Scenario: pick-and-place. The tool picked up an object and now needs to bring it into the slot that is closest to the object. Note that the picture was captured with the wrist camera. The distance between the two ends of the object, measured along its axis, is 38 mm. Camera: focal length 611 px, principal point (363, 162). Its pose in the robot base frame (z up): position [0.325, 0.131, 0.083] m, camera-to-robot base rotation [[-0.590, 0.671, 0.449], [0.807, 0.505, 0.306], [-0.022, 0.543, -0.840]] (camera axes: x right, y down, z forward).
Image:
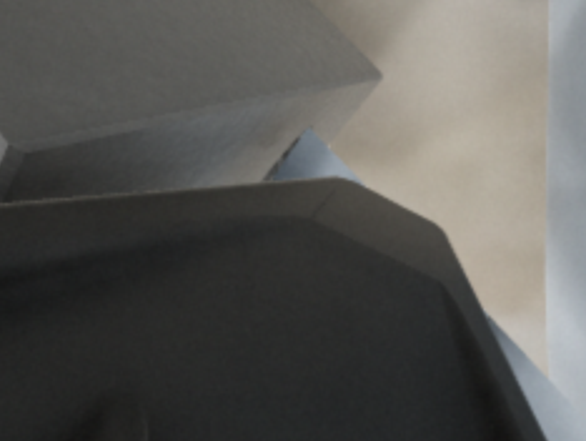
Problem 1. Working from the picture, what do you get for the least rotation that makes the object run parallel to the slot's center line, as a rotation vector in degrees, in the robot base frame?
[-7, 1, -1]

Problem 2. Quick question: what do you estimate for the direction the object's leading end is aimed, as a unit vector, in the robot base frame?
[0.02, -0.79, -0.62]

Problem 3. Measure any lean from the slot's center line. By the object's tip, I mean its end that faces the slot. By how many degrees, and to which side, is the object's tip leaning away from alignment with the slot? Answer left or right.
3 degrees, right

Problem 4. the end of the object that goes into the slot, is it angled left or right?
right

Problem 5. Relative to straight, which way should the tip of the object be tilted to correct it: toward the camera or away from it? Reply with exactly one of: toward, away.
toward

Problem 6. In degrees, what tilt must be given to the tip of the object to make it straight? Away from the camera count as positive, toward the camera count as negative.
-6°

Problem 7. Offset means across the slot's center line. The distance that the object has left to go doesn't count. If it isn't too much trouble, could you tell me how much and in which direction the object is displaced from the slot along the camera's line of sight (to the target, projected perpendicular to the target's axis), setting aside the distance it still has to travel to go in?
8.3 mm toward the camera

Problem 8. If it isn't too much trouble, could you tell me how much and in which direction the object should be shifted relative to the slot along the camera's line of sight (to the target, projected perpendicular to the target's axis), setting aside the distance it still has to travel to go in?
8.3 mm away from the camera

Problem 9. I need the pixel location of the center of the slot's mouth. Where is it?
(262, 184)

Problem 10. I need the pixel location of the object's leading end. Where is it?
(260, 189)

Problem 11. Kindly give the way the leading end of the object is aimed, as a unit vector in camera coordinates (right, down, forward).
[-0.63, -0.72, 0.29]

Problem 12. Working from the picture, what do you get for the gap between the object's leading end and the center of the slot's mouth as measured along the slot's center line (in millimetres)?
2.5 mm

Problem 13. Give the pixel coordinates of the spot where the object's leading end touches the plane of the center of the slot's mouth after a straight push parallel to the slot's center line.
(244, 172)

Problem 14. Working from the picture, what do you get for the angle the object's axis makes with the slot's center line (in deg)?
7°
